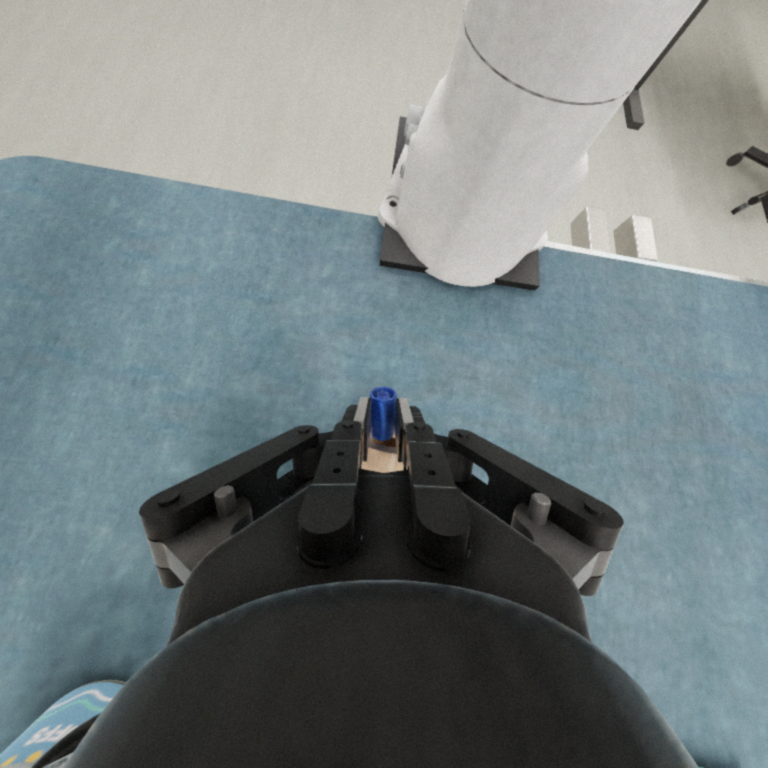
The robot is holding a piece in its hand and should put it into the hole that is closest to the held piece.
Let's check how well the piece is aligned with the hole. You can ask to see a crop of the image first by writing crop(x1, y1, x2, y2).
crop(320, 370, 420, 470)
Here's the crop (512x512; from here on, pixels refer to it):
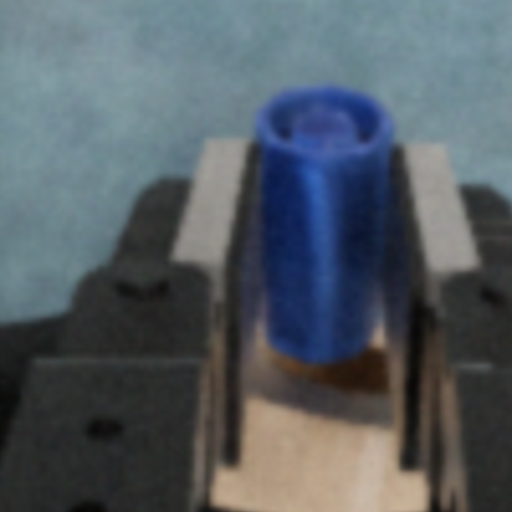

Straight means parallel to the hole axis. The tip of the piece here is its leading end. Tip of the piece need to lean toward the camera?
Yes

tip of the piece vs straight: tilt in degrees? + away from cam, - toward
+26°

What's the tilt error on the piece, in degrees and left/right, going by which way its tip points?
6° right

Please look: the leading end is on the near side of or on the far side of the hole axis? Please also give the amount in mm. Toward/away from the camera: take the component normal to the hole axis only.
Hard to tell from this view: probably between 4.0 mm to the near side and 6.0 mm to the far side. I'd look again from closer, or from another side.
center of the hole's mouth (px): (353, 364)
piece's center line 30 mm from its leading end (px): (324, 126)
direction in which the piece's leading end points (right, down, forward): [-0.02, 0.87, 0.50]
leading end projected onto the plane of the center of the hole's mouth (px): (312, 359)
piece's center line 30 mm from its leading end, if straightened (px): (357, 94)
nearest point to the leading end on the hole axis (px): (359, 329)
